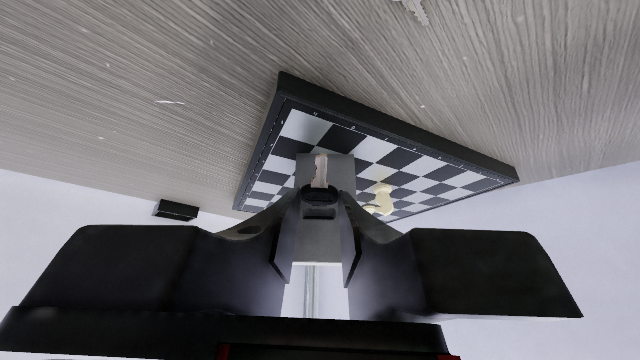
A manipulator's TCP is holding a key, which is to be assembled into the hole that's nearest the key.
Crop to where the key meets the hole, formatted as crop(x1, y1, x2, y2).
crop(280, 130, 380, 230)
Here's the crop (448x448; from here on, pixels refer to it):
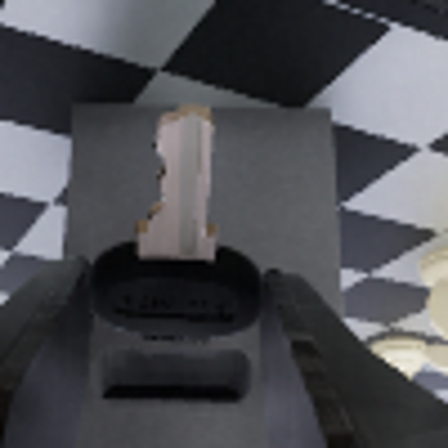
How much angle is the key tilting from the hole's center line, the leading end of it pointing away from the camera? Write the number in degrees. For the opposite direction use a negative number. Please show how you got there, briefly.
If it were straight, the key would be seen about 20° from end-on
It's seen about 21° from end-on
Its back end leans 21 - 20 = 1° away from the camera, so its leading end points toward the camera
Answer: -1
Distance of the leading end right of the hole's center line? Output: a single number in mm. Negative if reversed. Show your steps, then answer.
Leading end at (175,326), hole at (171,373)
Gap along the axis ≈ 33.3 mm
Pushed straight in, it lands at (173,383)
Its miss has a component of 2.7 px right
Scale that way ≈ 5.05 px/mm
Offset = 2.7 / 5.05 = 0.5 mm
Answer: 0.5
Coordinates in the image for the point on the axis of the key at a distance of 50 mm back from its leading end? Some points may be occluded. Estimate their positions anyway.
(178,175)
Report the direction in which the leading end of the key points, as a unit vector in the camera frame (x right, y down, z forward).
[-0.01, 0.46, 0.89]
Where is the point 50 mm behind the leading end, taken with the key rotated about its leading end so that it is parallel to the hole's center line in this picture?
(177,184)
